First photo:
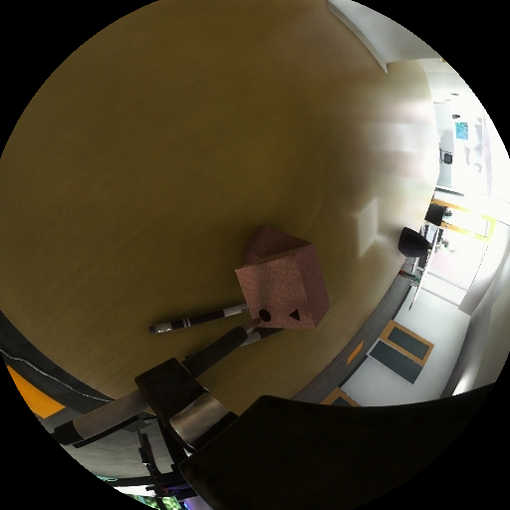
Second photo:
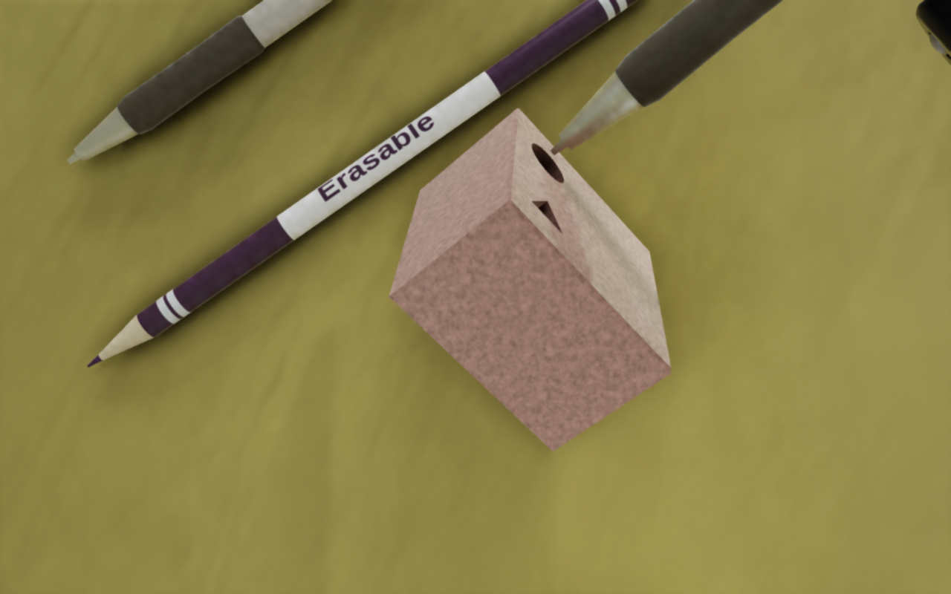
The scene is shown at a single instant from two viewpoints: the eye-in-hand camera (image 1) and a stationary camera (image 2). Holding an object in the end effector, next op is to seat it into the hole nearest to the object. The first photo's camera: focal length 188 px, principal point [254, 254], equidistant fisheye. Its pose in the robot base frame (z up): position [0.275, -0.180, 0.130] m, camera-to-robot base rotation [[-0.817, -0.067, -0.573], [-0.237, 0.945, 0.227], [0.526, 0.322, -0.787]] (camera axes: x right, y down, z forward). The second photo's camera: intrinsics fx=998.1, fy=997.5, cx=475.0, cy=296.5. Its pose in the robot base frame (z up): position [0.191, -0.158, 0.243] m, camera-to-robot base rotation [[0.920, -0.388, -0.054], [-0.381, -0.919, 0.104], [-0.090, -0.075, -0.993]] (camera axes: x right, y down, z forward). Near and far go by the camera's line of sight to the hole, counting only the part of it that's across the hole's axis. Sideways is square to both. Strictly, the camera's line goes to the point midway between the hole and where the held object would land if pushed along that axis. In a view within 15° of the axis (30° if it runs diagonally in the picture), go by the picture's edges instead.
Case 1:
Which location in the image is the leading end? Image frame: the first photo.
[261, 317]

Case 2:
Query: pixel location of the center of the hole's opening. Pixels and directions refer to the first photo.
[264, 315]

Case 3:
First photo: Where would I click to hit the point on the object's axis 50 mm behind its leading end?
[198, 364]

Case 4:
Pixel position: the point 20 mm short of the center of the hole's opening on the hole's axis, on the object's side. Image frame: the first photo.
[244, 332]

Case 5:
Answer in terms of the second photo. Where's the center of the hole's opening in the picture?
[547, 163]

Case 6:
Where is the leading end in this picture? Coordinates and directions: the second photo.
[552, 152]

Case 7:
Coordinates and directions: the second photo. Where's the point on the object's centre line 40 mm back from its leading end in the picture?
[726, 7]

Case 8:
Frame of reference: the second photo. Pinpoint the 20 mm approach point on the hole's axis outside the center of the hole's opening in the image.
[632, 95]

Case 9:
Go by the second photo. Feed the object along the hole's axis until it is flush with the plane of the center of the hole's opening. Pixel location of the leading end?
[546, 157]

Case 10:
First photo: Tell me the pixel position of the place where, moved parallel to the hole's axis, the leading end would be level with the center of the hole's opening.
[263, 316]

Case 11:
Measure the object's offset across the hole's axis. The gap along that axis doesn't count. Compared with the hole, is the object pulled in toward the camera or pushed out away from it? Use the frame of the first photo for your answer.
Pushed out

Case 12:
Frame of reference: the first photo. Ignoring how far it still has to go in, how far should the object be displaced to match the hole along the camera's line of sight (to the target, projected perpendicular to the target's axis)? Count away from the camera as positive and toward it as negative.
-1.8 mm

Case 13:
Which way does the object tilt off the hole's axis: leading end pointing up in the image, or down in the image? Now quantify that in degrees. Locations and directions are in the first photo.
0 degrees

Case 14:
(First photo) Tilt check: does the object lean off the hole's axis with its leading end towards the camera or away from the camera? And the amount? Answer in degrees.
towards, 1 degree

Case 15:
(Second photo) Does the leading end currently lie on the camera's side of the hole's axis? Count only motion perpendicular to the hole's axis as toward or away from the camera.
no
